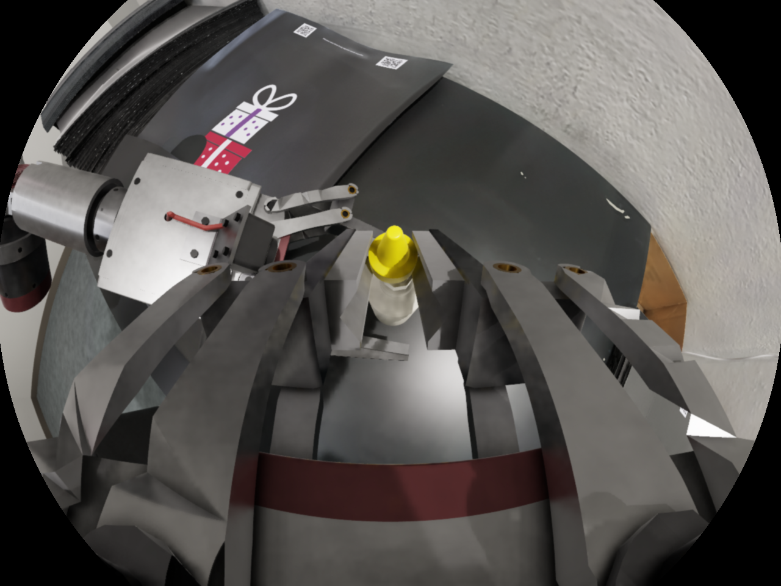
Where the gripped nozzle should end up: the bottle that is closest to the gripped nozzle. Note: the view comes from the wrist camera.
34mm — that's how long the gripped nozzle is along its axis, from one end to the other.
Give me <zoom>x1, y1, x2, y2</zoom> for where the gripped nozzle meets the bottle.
<zoom>340, 190, 440, 290</zoom>
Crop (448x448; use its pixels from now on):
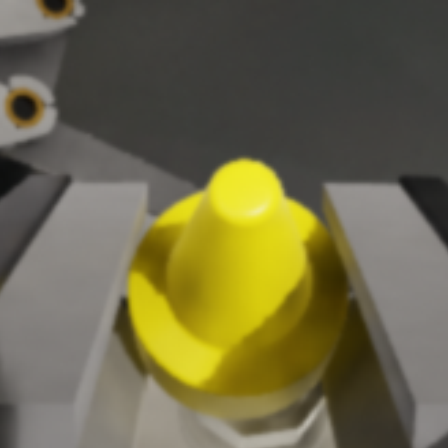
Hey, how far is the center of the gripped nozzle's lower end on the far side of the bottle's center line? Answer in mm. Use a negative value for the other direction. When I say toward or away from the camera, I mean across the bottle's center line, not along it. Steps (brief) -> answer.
Lower end at [236, 322], bottle at [260, 365]
Gap along the axis ≈ 8.5 mm
Pushed straight on, it lands at [234, 345]
Its miss has a component of 17.3 px to the far side
Scale that way ≈ 9.2 px/mm
Offset = 17.3 / 9.2 = 1.9 mm
=> 1.9
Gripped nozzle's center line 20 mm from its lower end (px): [240, 254]
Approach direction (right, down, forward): [-0.01, 0.17, 0.98]
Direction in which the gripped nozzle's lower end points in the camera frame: [-0.01, 0.17, 0.99]
